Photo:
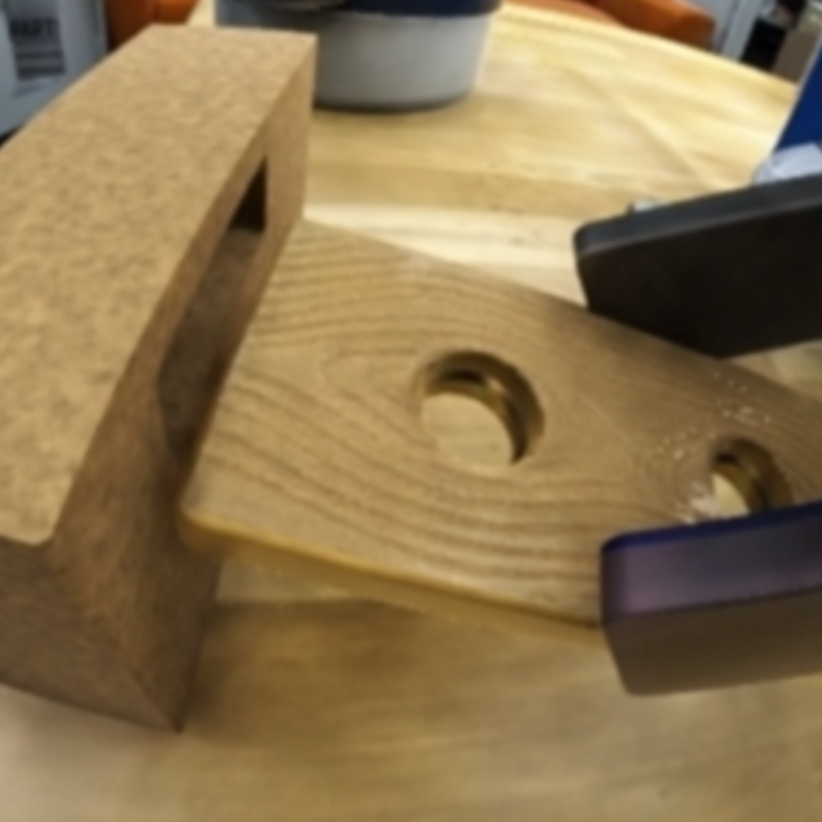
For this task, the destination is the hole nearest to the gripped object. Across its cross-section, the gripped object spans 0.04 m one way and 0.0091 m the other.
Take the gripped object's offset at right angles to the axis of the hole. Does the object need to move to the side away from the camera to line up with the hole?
Yes
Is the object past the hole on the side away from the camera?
No
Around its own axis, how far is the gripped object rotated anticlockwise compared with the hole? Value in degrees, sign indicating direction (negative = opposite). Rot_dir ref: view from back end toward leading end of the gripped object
9
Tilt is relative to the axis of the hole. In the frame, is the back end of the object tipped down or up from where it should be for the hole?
down
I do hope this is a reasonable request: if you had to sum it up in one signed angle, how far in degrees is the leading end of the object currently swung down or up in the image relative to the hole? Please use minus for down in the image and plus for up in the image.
+7°
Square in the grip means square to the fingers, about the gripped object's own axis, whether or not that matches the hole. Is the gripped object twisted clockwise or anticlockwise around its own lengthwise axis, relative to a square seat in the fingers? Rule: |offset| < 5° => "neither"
anticlockwise
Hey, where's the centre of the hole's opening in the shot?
(223, 285)
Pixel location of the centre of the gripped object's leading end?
(235, 361)
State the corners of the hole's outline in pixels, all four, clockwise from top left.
(267, 150), (265, 231), (173, 468), (153, 379)
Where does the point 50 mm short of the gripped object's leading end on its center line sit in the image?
(654, 482)
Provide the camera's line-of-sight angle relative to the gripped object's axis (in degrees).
80°
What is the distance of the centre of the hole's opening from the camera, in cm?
8.0 cm
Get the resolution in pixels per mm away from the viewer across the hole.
2.0
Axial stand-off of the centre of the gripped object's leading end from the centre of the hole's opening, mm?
5.0 mm
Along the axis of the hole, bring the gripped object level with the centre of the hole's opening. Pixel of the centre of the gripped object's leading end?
(191, 354)
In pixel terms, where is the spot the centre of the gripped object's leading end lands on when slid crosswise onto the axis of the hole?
(262, 290)
